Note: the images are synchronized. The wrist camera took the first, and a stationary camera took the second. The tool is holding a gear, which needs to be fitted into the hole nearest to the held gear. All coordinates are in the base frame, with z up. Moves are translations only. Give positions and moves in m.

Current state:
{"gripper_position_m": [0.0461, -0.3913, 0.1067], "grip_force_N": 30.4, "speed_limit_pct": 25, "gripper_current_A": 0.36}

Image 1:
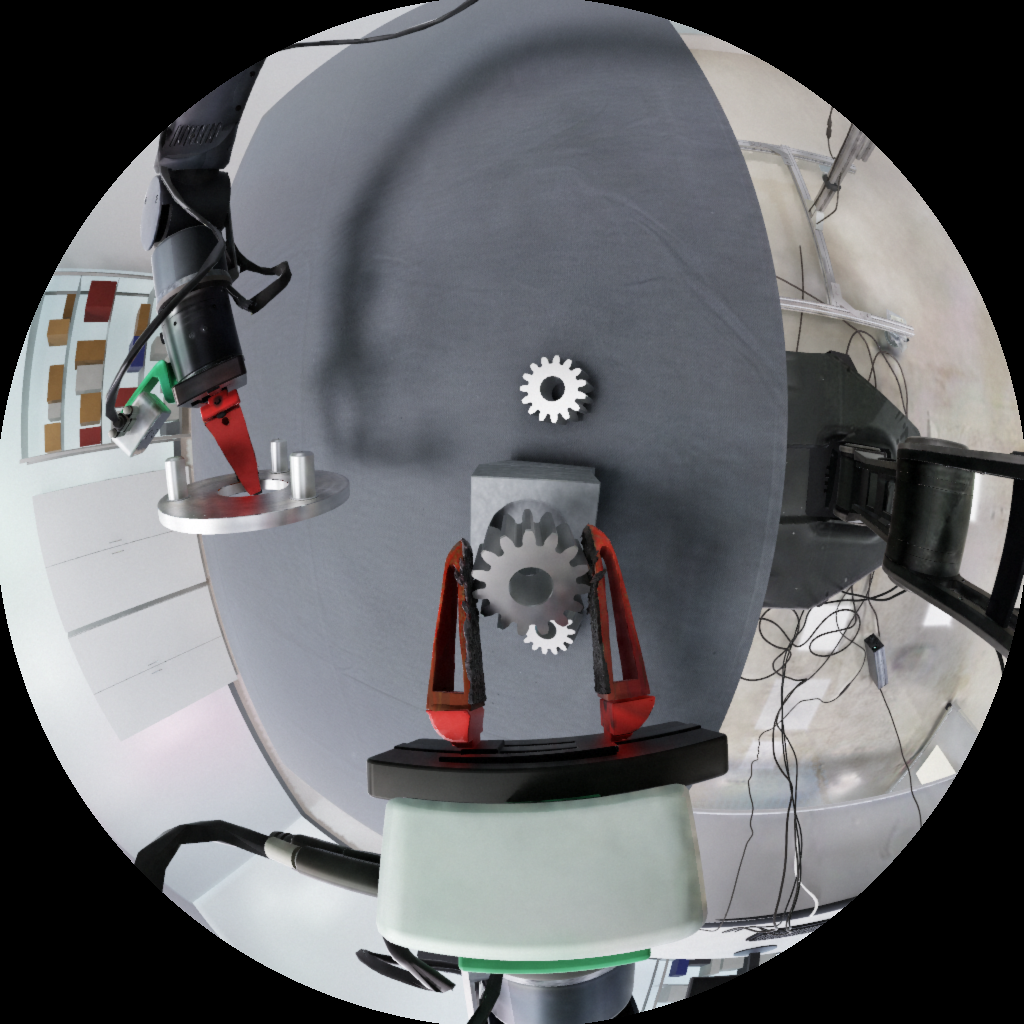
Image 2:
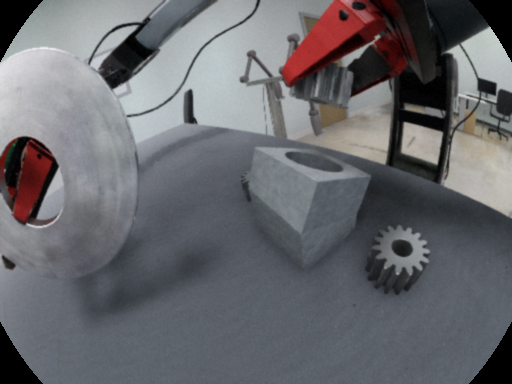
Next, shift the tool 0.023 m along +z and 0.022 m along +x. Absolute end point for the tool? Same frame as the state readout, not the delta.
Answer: [0.0681, -0.3913, 0.1297]
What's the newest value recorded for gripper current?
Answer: 0.36 A
